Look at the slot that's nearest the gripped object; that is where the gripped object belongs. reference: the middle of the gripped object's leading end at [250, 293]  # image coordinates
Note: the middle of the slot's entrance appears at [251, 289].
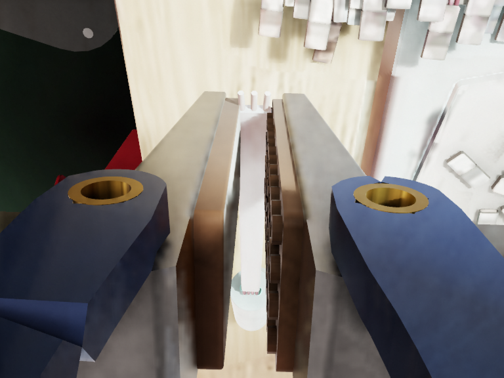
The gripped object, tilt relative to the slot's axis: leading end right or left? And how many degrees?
left, 1°
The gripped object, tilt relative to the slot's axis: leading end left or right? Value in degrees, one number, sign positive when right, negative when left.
-1
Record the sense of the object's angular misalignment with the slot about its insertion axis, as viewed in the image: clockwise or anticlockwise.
anticlockwise
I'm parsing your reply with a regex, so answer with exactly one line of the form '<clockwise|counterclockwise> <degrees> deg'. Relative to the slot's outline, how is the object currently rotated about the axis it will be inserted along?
counterclockwise 13 deg
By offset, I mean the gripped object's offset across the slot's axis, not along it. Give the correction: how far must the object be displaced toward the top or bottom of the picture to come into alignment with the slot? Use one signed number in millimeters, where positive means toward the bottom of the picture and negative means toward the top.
-2.1 mm
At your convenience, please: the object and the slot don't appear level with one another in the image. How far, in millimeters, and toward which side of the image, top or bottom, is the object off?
Toward the bottom, 2.1 mm
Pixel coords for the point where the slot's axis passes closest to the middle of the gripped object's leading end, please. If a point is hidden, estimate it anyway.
[250, 287]
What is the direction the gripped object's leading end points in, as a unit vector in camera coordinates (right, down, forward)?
[-0.01, 0.50, 0.87]
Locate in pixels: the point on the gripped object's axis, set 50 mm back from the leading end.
[251, 236]
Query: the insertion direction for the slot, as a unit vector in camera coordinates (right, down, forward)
[0.00, 0.39, 0.92]
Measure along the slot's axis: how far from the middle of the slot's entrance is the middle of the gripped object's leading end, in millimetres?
Unclear from nearly end-on: roughly 0 to 9 mm. A side view would help.
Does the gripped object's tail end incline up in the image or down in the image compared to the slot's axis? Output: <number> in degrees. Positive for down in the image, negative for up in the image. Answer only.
-7
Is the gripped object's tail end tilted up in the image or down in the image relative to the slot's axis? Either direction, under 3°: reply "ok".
up
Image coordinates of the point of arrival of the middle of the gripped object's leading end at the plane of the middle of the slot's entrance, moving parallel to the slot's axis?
[250, 294]
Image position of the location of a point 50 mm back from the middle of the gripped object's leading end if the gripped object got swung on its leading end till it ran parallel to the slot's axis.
[249, 256]
